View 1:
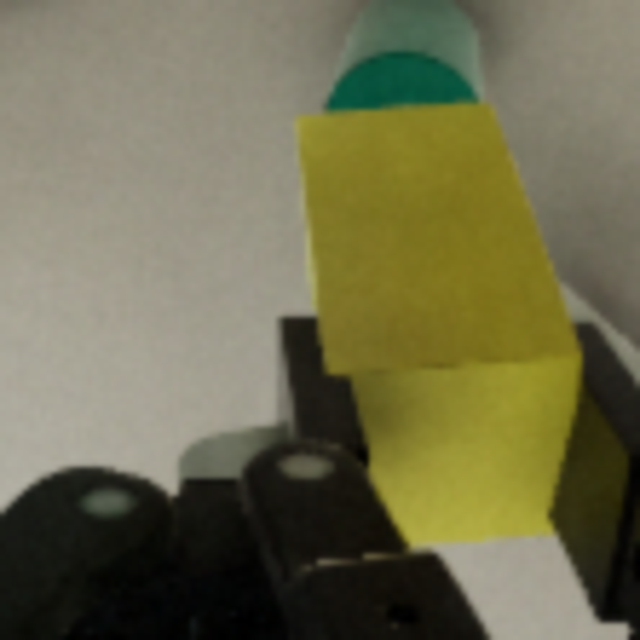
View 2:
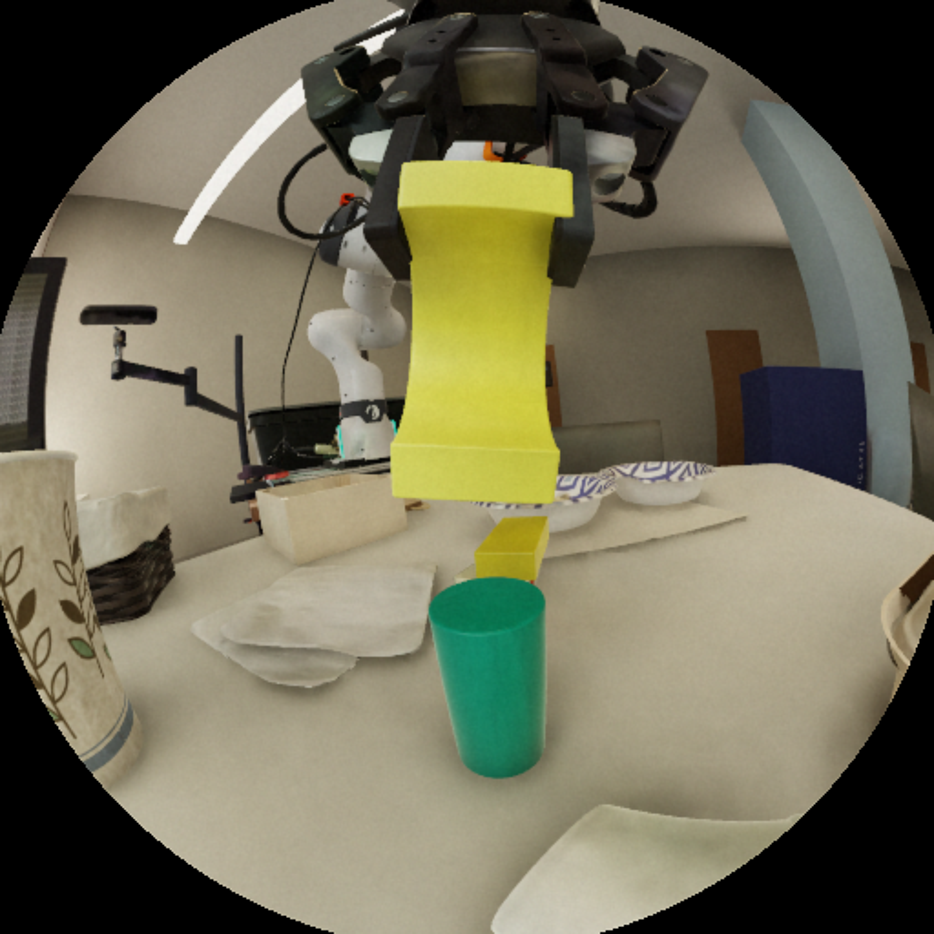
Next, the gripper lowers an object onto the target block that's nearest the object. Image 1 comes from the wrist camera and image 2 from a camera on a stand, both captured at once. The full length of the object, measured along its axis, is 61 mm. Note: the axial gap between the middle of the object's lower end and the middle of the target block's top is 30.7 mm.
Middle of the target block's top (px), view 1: (403, 130)
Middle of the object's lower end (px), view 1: (396, 189)
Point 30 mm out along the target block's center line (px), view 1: (396, 186)
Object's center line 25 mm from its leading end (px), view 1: (418, 284)
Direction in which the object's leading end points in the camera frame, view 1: [0.01, -0.70, 0.71]
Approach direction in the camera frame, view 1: [0.18, -0.54, 0.82]
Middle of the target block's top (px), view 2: (486, 600)
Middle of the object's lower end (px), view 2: (473, 474)
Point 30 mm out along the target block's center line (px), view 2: (473, 477)
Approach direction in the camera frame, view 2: [0.11, 0.99, 0.10]
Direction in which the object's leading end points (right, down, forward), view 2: [-0.04, 0.95, 0.32]
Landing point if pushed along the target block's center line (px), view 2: (486, 600)
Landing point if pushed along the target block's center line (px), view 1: (403, 131)

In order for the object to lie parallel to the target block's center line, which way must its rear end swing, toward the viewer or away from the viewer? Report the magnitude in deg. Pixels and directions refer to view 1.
Toward, 11°

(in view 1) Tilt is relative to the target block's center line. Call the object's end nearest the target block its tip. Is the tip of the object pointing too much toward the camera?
Yes

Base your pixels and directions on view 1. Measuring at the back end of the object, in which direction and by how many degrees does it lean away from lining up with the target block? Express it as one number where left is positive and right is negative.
-10°

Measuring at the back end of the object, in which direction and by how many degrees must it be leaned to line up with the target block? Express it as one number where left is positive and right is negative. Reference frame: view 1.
+10°

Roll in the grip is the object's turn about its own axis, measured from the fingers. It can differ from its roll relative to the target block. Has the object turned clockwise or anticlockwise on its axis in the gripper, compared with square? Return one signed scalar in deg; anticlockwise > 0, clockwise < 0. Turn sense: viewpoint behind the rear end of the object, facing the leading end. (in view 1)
7

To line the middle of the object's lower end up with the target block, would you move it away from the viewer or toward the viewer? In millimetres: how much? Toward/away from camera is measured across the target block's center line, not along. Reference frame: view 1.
0 mm

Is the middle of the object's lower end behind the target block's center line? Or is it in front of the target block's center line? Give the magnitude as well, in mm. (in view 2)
0 mm
